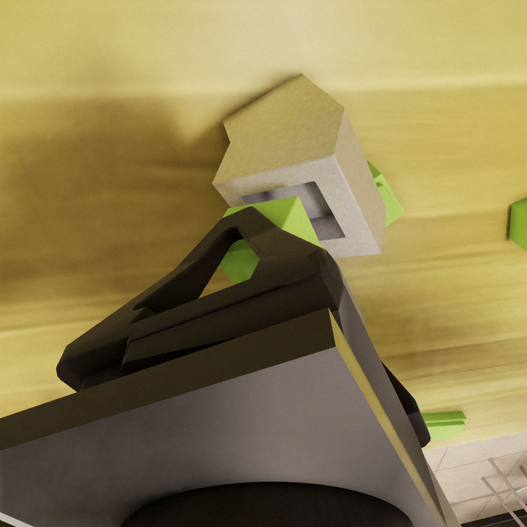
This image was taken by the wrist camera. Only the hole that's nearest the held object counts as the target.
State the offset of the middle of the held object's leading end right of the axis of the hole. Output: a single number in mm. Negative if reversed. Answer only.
-4.5
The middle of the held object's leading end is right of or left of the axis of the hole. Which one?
left
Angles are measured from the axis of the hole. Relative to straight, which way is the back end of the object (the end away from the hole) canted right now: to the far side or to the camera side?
Camera side
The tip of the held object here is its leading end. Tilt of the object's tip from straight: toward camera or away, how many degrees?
Away, 8.2°
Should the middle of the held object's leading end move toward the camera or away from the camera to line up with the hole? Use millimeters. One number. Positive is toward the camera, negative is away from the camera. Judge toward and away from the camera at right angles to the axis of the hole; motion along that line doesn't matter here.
-0.7
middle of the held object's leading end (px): [277, 233]
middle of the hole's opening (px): [293, 217]
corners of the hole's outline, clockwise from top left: [239, 196], [314, 180], [346, 237], [277, 245]
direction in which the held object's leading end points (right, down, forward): [0.34, -0.70, 0.63]
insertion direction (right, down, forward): [0.25, -0.82, 0.52]
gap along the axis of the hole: 10.7 mm
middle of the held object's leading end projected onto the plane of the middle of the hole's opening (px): [283, 213]
